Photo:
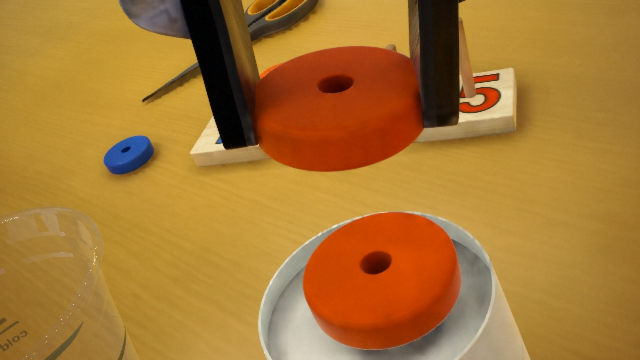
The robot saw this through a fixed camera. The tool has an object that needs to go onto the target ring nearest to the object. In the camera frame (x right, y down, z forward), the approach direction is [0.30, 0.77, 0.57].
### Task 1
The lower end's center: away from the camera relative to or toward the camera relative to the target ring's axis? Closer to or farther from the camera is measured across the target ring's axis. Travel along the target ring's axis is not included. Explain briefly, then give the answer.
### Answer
Lower end at (341, 123), target ring at (375, 261)
Gap along the axis ≈ 34.4 mm
Pushed straight on, it lands at (381, 237)
Its miss has a component of 20.9 px away from the camera
Scale that way ≈ 2.8 px/mm
Offset = 20.9 / 2.8 = 7.5 mm
So: Away
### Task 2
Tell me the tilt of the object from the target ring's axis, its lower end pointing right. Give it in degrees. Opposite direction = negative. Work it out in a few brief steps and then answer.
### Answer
Lower end at (341, 123)
10 mm back along its center line: (335, 82)
If it were straight, that would be at (327, 84)
The difference has a component of 7.5 px right
At about 4.83 px/mm, that's 7.5 / 4.83 = 1.6 mm
Its top leans asin(1.6 / 10) = 9° that way, so its lower end points left
So: -9
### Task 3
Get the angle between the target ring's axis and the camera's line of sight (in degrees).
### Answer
47
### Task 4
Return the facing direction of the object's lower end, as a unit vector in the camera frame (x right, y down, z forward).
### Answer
[0.15, 0.80, 0.59]
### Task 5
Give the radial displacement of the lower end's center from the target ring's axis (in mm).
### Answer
8.1
